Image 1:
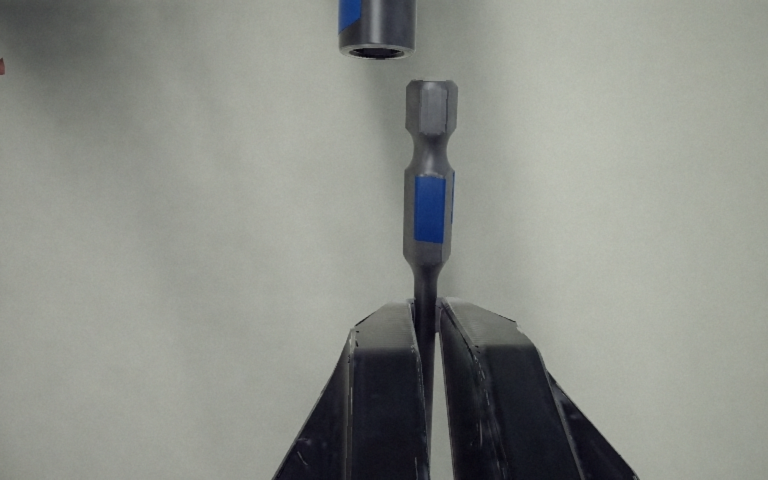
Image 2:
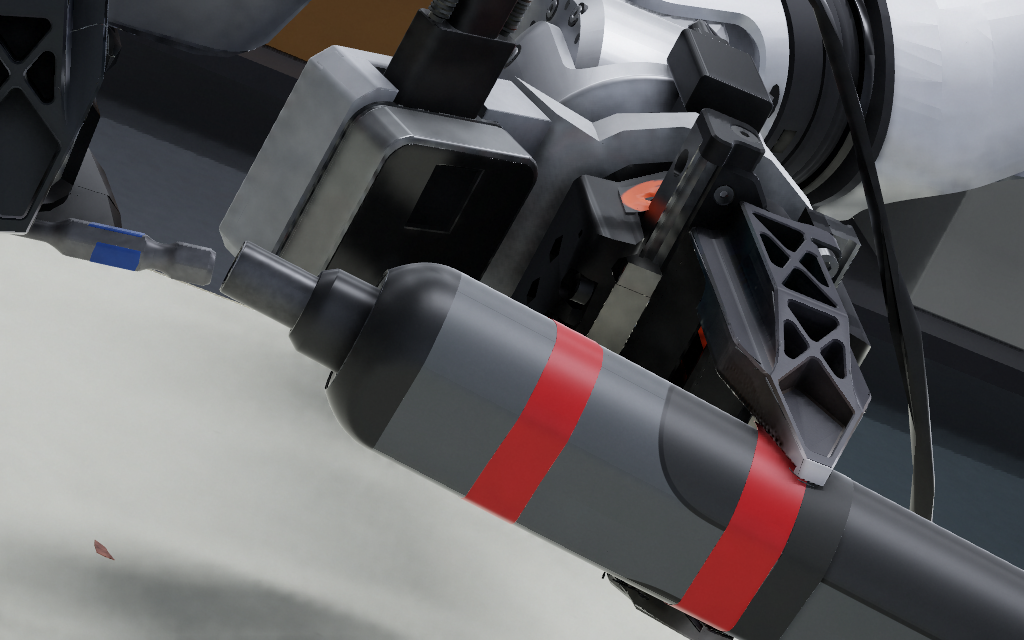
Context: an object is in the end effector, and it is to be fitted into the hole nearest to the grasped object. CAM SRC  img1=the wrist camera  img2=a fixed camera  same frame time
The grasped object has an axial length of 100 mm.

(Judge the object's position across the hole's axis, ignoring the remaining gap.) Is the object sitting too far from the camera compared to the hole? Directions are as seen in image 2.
No
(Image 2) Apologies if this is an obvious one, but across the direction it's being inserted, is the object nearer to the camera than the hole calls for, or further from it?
nearer
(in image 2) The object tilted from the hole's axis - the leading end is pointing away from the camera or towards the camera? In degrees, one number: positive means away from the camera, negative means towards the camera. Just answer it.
0
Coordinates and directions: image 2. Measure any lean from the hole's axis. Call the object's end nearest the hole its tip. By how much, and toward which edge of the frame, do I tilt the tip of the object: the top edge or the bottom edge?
15° toward the bottom edge
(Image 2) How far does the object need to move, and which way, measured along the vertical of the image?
2.0 mm toward the top
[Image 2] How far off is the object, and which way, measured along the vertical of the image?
2.0 mm toward the bottom
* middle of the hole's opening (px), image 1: (376, 53)
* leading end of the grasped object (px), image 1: (432, 78)
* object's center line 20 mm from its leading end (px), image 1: (427, 219)
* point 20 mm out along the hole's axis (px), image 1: (373, 204)
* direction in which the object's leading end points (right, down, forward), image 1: [0.01, -0.94, -0.34]
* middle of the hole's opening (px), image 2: (232, 265)
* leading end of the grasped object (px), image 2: (213, 268)
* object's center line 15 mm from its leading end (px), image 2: (128, 249)
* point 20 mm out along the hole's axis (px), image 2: (130, 212)
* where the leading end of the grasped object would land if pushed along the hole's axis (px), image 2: (228, 276)
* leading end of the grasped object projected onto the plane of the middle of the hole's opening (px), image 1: (433, 56)
